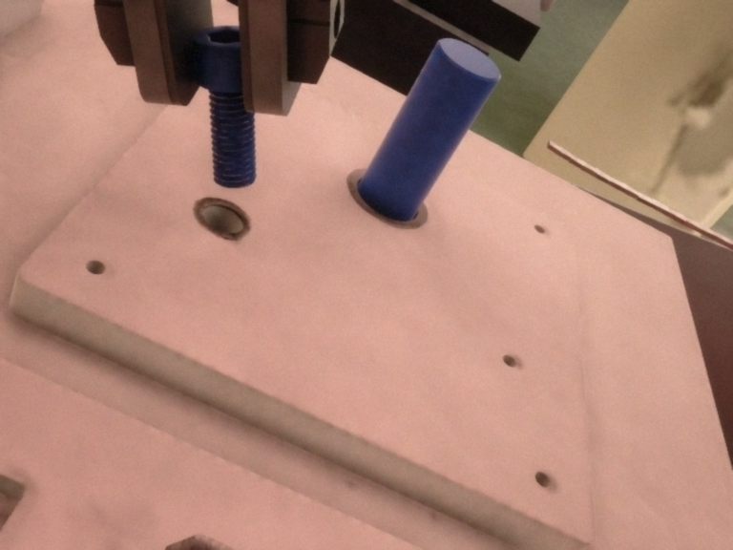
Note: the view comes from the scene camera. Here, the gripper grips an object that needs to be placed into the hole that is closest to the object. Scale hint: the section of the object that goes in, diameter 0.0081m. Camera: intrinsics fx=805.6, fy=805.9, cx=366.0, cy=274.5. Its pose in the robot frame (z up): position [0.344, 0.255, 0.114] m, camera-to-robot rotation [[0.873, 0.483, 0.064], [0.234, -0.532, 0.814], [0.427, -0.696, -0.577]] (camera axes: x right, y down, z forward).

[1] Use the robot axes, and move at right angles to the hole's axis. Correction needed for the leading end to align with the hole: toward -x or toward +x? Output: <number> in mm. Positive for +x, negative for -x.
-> 0.5
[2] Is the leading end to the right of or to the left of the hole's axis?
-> left
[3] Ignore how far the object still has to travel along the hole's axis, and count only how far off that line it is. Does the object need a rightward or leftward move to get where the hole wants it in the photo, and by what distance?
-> Rightward, 0.9 mm
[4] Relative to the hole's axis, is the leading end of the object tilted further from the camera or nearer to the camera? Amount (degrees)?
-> 3 deg nearer
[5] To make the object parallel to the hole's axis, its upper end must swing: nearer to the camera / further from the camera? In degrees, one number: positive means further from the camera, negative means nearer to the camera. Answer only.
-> -3
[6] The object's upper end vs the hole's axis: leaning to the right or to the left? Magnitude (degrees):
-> 23 deg left
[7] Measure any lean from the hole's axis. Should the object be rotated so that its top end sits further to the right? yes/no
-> yes
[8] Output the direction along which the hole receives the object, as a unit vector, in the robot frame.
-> [0.00, 0.00, -1.00]
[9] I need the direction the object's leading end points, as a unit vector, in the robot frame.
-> [0.39, 0.01, -0.92]
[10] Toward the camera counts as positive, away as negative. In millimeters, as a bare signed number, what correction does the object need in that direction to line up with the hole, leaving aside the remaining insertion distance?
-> -2.6
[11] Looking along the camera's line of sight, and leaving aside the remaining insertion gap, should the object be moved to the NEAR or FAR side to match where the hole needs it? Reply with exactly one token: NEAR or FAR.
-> FAR
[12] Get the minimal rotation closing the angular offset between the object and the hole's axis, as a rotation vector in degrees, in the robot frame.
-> [-1, 23, 0]
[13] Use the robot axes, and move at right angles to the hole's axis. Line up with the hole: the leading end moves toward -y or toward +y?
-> +y
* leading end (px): (235, 179)
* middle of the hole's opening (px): (223, 218)
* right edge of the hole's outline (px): (243, 227)
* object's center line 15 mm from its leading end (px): (232, 106)
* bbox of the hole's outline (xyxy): [202, 203, 244, 233]
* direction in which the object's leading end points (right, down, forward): [-0.05, 0.82, 0.57]
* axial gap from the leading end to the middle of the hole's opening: 11.6 mm
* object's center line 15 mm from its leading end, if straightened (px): (262, 116)
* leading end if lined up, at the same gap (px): (242, 174)
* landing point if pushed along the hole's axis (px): (216, 223)
